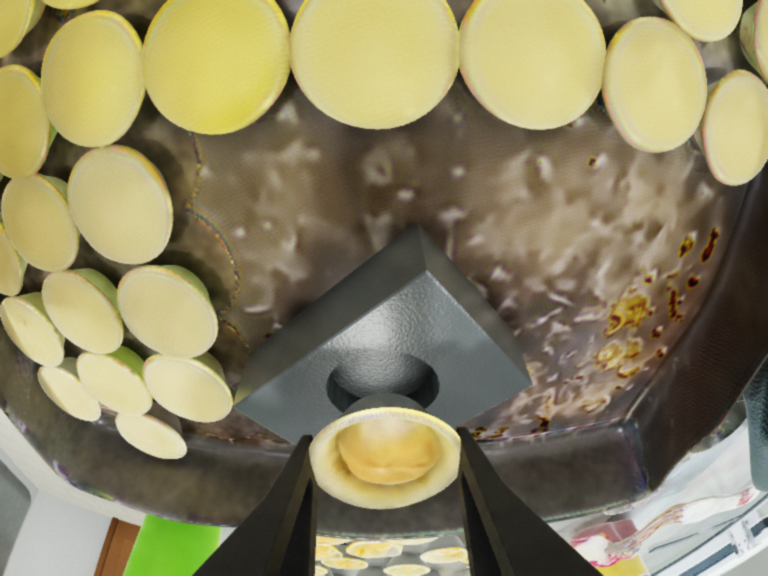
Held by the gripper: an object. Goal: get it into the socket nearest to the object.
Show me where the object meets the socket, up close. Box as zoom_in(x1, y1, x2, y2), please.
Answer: zoom_in(270, 330, 490, 550)
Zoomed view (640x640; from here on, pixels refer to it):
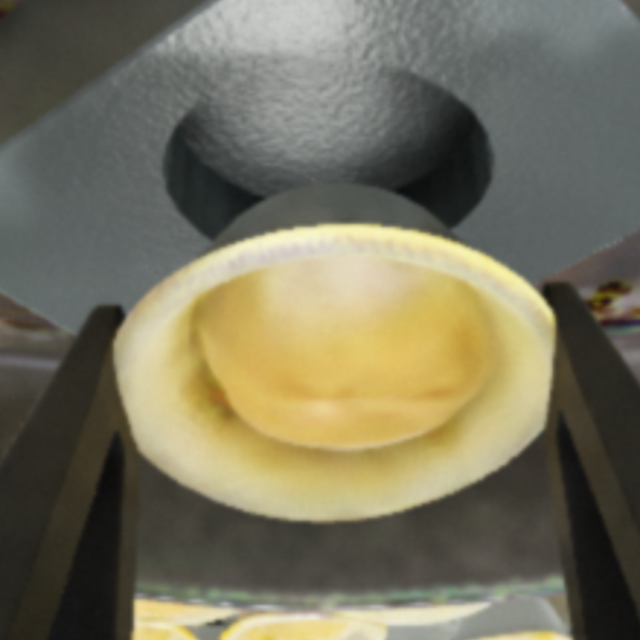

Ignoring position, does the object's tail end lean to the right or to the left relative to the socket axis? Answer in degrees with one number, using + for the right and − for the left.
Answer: 0

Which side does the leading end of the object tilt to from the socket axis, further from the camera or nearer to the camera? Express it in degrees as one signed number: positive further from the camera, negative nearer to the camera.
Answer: 9

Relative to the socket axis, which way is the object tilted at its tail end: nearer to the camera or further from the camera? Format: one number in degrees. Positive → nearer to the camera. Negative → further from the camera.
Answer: 9
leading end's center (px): (334, 272)
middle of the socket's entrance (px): (328, 177)
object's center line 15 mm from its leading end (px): (337, 357)
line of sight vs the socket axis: 49 deg
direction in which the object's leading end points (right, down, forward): [-0.02, -0.43, 0.90]
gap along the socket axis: 17.0 mm
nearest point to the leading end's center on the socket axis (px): (330, 273)
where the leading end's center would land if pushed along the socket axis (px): (332, 175)
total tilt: 9 deg
